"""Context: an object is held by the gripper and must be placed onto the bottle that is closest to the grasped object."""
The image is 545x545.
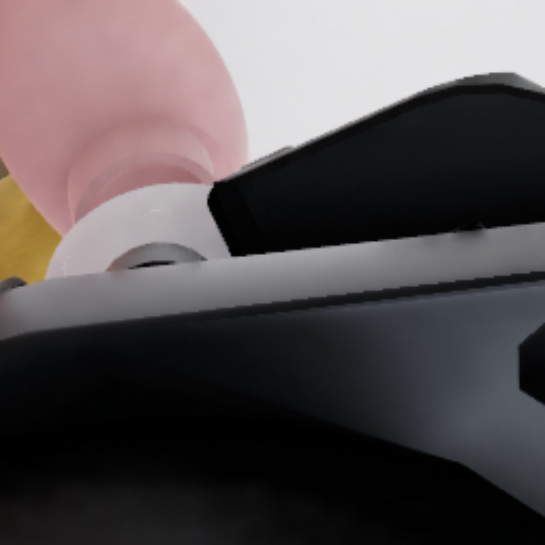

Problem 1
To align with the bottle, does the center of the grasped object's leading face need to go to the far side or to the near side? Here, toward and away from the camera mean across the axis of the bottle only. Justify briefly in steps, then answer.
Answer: Leading end at [168, 281], bottle at [150, 219]
Gap along the axis ≈ 14.6 mm
Pushed straight on, it lands at [150, 215]
Its miss has a component of 4.3 px to the near side
Scale that way ≈ 6.89 px/mm
Offset = 4.3 / 6.89 = 0.6 mm
Final answer: Far side
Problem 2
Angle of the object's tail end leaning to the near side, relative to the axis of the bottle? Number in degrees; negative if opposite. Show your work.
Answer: If it were straight, the object would be seen about 35° from end-on
It's seen about 39° from end-on
Its tail end leans 39 - 35 = 4° to the far side, so its leading end points to the near side
Final answer: -4
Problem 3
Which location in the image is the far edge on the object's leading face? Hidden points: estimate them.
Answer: [194, 372]
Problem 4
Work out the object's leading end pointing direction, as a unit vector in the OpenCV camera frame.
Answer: [-0.17, -0.43, 0.88]
